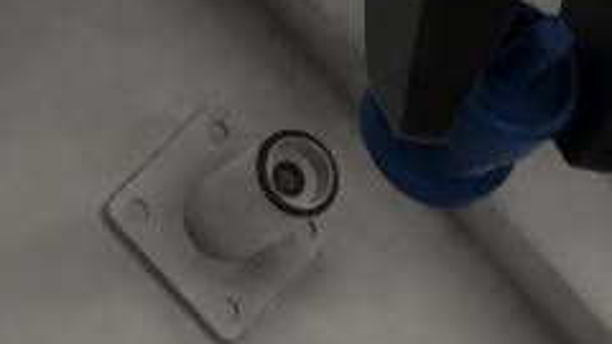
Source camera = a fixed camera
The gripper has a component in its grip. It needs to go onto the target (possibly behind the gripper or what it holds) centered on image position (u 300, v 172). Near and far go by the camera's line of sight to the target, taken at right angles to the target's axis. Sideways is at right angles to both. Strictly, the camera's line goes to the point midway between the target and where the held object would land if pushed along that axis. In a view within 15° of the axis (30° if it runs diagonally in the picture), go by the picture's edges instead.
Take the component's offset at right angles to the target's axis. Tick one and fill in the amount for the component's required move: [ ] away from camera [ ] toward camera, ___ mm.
Away from camera, 2.9 mm
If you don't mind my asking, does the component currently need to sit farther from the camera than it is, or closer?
farther
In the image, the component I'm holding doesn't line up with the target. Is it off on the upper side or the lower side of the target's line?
lower
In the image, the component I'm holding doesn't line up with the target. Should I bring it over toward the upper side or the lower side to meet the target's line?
upper
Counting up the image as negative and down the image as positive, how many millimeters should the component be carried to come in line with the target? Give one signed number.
-3.2 mm
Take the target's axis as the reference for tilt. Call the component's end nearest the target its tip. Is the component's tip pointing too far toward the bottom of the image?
Yes
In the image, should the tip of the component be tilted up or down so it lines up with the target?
up
